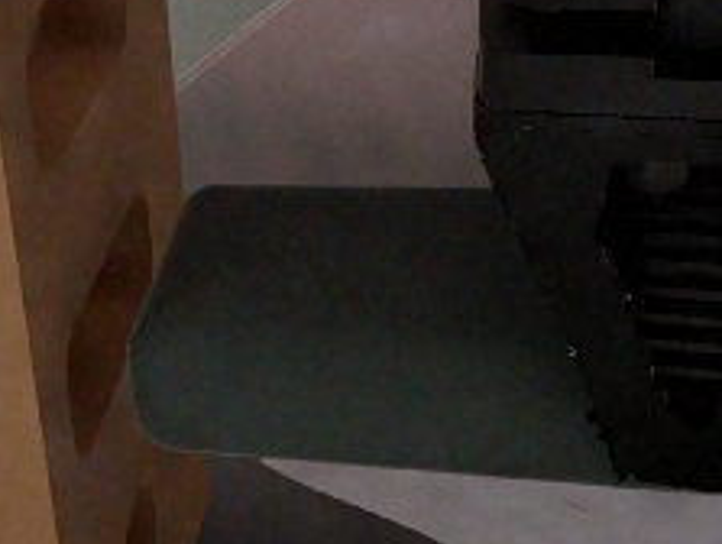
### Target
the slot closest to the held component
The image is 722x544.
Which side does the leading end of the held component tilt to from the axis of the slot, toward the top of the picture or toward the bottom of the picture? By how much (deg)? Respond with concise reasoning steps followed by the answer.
Leading end at [156, 306]
50 mm back along its center line: [420, 318]
If it were straight, that would be at [420, 324]
The difference has a component of 6.4 px toward the top of the picture
At about 5.37 px/mm, that's 6.4 / 5.37 = 1.2 mm
Its rear end leans asin(1.2 / 50) = 1° that way, so its leading end points toward the bottom of the picture
=> Down, 1°

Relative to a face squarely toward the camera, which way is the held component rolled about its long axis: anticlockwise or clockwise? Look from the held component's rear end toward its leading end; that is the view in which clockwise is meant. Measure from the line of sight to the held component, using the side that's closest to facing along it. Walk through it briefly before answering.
Across its leading end, its midline runs from [151, 264] to [161, 348]
Square to the camera, that would run from [157, 257] to [155, 356]
So it's rolled about 33° anticlockwise
=> Anticlockwise

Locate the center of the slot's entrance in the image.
[114, 315]

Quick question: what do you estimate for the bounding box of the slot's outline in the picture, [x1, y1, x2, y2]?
[61, 173, 155, 479]

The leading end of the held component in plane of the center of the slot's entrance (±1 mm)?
No

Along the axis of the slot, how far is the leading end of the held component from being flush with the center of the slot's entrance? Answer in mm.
9.9 mm

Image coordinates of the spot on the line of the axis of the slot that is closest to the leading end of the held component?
[161, 318]

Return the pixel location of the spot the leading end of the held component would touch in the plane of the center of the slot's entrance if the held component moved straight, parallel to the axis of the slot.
[108, 303]

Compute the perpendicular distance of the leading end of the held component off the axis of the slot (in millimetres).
5.6 mm
